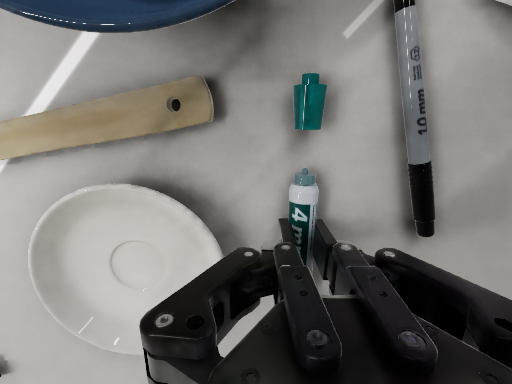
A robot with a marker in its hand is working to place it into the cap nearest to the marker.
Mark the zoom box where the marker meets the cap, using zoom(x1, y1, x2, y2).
zoom(230, 100, 360, 230)
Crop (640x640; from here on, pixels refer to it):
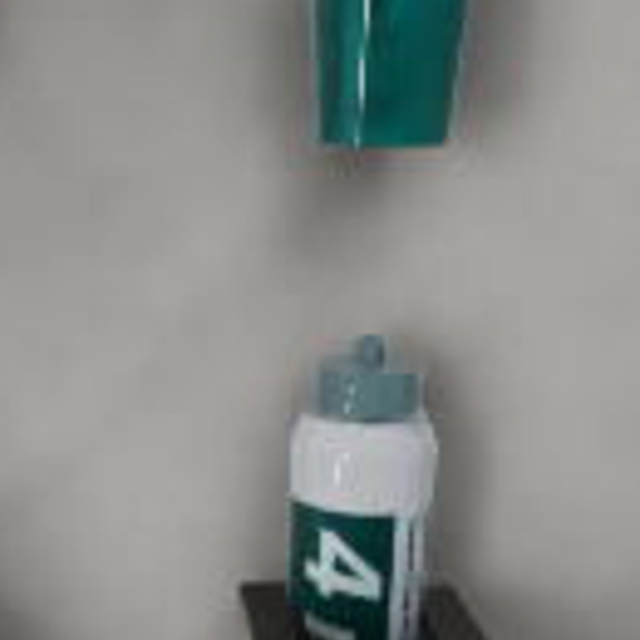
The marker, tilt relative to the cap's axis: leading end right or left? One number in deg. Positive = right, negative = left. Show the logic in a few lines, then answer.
Leading end at (370, 333)
30 mm back along its center line: (355, 568)
If it were straight, that would be at (356, 566)
The difference has a component of 0.6 px left
At about 8.04 px/mm, that's 0.6 / 8.04 = 0.1 mm
Its rear end leans asin(0.1 / 30) = 0° that way
Answer: 0
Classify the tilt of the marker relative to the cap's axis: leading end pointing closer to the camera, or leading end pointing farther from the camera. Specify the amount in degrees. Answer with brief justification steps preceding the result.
Leading end at (370, 333)
30 mm back along its center line: (355, 568)
If it were straight, that would be at (356, 566)
The difference has a component of 1.9 px closer to the camera
At about 2.93 px/mm, that's 1.9 / 2.93 = 0.6 mm
Its rear end leans asin(0.6 / 30) = 1° that way, so its leading end points farther from the camera
Answer: Farther, 1°
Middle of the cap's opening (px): (381, 143)
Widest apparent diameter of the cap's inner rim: 119 px
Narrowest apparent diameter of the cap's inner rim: 7 px
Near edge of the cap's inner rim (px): (381, 146)
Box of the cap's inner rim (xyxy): [323, 139, 442, 146]
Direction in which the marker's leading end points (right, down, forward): [0.01, -0.96, -0.27]
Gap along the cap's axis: 22.4 mm
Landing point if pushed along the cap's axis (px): (381, 141)
